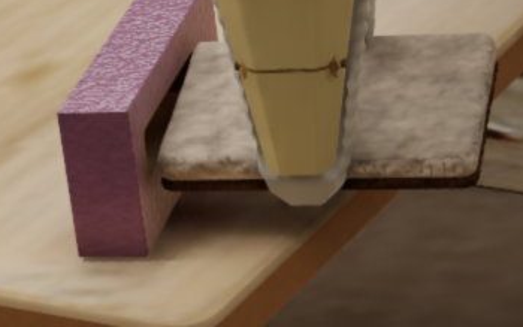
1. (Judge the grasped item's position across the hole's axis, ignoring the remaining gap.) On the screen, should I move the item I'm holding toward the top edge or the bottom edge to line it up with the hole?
top
